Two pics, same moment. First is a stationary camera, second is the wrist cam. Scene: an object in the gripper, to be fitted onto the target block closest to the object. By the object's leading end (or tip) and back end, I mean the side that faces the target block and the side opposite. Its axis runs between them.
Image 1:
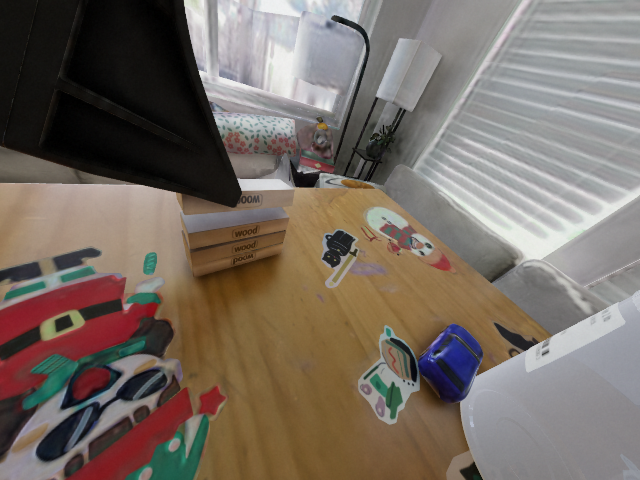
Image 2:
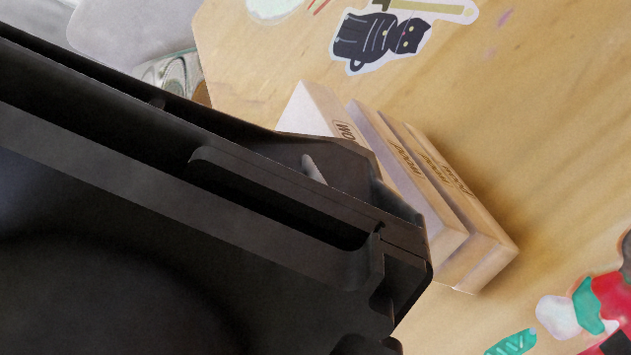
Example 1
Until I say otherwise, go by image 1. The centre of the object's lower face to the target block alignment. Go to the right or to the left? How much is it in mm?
0.4 mm right
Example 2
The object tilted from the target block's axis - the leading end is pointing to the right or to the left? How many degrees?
2.4 degrees right
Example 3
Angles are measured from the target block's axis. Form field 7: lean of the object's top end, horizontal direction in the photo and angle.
Left, 2.4°
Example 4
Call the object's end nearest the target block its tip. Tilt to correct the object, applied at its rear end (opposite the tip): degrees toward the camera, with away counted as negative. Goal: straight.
10.9°
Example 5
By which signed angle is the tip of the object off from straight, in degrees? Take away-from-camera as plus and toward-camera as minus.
-10.9°
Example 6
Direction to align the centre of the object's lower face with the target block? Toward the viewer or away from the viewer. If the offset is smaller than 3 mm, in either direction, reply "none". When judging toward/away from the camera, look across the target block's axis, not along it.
none
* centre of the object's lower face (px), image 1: x=241, y=203
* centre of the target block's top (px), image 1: x=240, y=214
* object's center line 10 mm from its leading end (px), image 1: x=241, y=190
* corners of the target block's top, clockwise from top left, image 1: x=178, y=210, x=277, y=200, x=290, y=217, x=187, y=234
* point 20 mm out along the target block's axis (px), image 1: x=242, y=192
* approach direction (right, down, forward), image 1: [-0.31, 0.72, 0.63]
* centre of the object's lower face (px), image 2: x=351, y=170
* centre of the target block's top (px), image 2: x=371, y=177
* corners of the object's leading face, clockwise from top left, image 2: x=331, y=86, x=417, y=216, x=376, y=272, x=304, y=136
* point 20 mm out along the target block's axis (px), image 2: x=332, y=160
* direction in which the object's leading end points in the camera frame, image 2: [0.84, 0.17, 0.52]
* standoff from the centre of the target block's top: 10.2 mm
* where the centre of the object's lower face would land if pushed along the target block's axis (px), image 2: x=371, y=178
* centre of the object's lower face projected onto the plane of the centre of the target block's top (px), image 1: x=240, y=214
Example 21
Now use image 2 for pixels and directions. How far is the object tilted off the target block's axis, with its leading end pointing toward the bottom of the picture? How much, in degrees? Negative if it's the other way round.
-9.2
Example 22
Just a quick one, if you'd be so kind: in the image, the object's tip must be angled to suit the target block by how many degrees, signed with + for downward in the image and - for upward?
+9.2°
